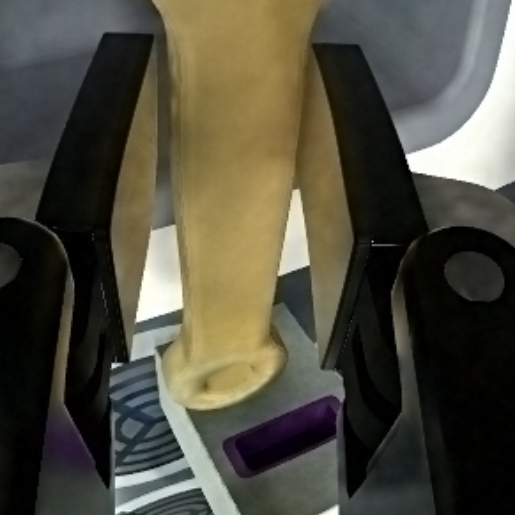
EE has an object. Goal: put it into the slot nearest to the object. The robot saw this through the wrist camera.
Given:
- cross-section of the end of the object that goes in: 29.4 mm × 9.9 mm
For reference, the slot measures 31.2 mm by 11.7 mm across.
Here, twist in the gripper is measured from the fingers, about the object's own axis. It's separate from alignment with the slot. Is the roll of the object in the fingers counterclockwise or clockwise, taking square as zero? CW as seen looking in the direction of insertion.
Counterclockwise

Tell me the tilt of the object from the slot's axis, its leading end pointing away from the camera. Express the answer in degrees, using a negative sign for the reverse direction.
+2

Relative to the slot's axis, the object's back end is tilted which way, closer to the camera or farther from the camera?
Closer

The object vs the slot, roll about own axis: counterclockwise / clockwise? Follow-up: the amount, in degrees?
Clockwise, 7 degrees
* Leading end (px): [223, 392]
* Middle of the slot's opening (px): [290, 435]
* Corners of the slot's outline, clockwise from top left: [231, 439], [325, 399], [346, 428], [250, 472]
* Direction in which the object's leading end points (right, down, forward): [-0.01, 0.83, 0.56]
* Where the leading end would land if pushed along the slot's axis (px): [221, 431]
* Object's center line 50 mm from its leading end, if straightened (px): [230, 260]
